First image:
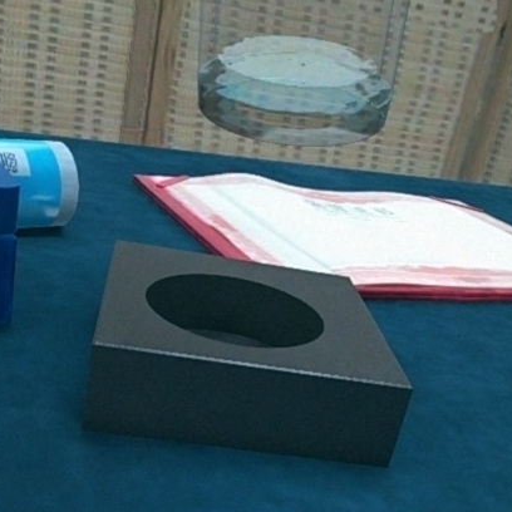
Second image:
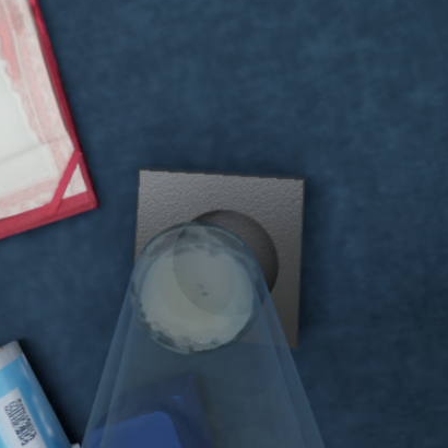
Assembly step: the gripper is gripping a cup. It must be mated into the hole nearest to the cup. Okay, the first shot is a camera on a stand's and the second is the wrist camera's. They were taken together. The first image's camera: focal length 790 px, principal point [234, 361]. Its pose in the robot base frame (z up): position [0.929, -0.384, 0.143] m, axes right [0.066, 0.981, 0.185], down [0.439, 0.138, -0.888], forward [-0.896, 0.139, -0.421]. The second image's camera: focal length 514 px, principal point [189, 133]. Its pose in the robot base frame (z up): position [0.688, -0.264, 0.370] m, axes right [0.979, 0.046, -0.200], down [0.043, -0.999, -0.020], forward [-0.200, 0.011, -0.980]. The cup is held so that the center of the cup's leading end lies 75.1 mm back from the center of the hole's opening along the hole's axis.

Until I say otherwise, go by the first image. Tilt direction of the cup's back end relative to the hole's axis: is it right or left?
Left
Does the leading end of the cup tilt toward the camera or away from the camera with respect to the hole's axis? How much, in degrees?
Away, 13°
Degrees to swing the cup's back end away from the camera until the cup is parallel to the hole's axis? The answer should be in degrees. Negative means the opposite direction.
13
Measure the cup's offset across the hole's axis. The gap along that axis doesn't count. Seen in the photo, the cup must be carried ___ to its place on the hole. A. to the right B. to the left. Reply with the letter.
B
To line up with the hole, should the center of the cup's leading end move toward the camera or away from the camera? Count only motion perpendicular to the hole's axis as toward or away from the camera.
Toward
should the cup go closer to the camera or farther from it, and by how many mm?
closer to the camera, 5.5 mm
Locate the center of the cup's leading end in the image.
[291, 109]
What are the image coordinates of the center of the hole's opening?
[235, 307]
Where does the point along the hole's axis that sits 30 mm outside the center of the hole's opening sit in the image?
[250, 233]
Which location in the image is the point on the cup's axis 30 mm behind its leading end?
[301, 19]
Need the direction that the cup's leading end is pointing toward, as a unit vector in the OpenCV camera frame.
[-0.07, 0.79, 0.61]
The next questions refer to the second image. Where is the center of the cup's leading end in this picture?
[196, 283]
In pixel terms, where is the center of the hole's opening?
[224, 262]
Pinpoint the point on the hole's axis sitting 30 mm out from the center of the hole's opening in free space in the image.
[217, 274]
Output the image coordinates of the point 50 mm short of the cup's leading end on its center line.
[198, 331]
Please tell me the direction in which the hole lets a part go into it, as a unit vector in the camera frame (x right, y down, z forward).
[0.20, 0.02, 0.98]
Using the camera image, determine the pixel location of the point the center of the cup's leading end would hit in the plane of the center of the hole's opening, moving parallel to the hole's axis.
[217, 252]
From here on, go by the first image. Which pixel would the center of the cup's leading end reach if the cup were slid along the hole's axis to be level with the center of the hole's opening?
[250, 305]
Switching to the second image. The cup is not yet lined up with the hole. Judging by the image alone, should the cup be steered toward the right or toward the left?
Toward the right
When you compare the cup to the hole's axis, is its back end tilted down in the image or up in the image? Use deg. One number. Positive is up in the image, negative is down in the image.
-8
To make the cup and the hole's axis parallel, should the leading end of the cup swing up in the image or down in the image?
Down
